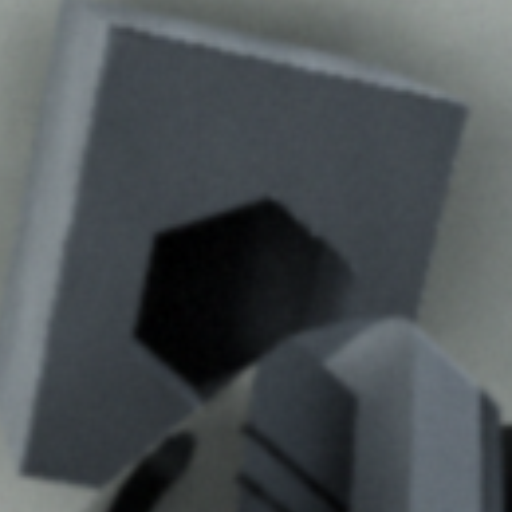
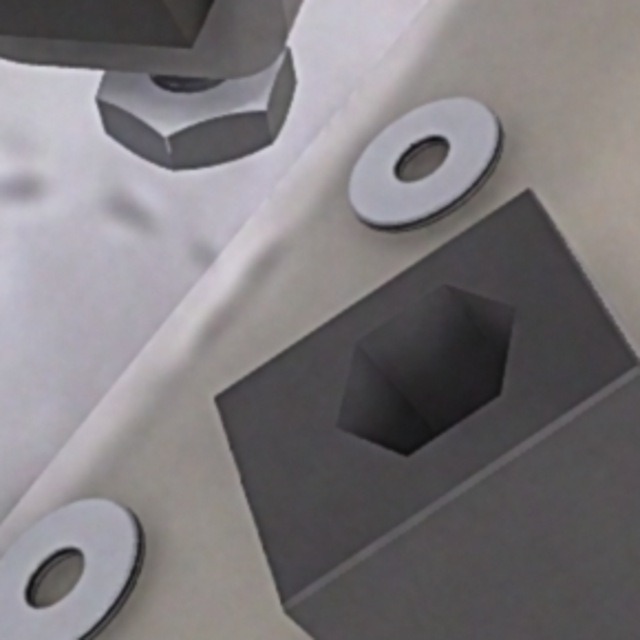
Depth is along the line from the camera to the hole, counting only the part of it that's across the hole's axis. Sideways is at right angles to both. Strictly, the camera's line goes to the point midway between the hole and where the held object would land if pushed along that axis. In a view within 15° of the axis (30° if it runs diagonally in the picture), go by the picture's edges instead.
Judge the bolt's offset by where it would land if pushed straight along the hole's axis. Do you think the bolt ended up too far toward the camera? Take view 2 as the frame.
No

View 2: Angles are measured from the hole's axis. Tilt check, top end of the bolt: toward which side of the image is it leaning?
Right

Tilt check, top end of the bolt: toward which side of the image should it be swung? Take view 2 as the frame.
Left
